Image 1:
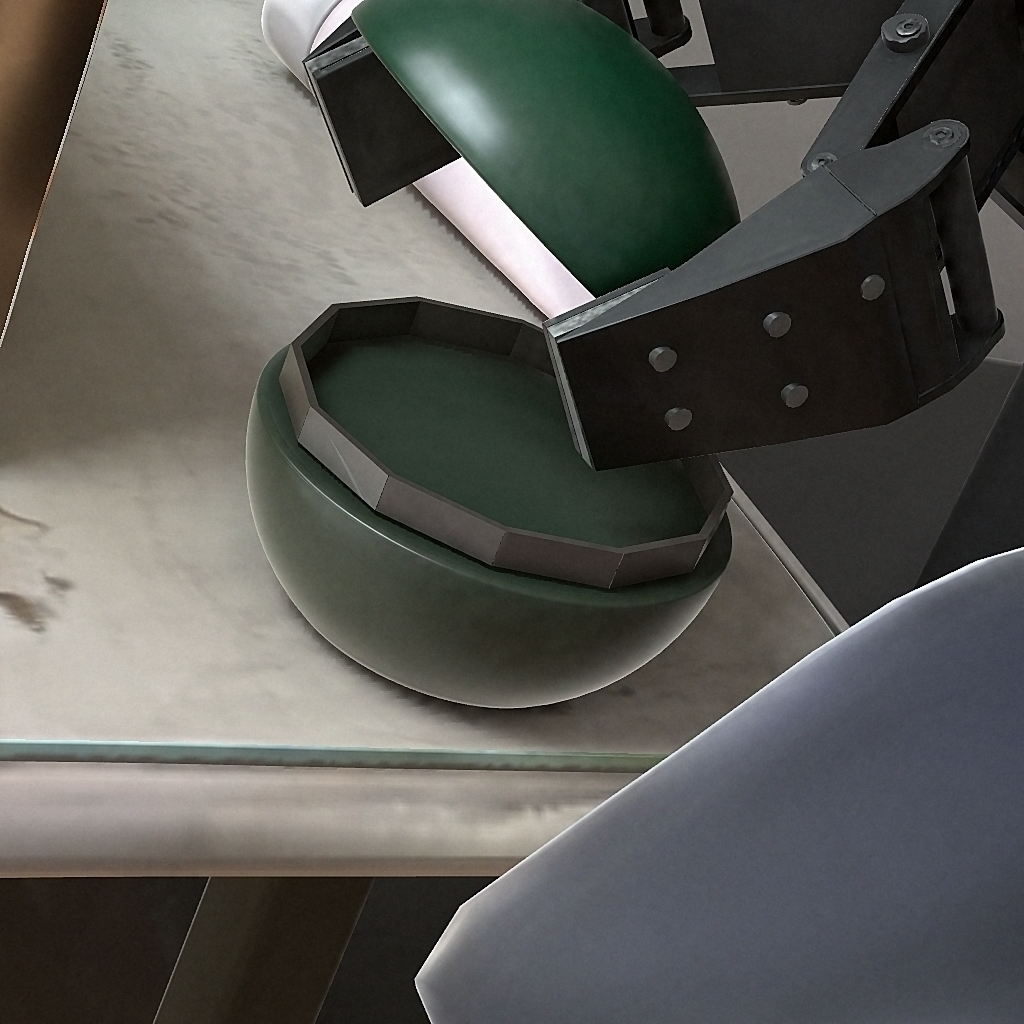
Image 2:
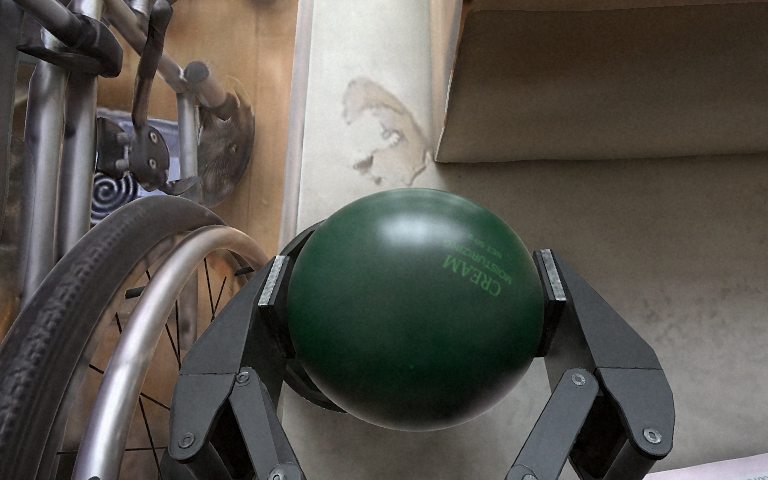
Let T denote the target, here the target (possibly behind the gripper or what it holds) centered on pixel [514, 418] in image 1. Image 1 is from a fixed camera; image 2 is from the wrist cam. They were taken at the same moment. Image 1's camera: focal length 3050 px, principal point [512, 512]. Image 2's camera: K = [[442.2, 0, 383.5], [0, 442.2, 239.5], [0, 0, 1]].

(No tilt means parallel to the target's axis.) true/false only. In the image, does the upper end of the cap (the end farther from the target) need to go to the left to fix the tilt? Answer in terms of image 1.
true
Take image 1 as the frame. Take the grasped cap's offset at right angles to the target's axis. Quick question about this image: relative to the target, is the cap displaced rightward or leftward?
It's displaced leftward.
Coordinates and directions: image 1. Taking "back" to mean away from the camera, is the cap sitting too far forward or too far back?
too far back
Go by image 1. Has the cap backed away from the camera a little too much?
Yes
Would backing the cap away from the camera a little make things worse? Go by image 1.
Yes
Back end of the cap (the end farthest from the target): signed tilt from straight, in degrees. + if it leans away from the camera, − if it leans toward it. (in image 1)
17.9°
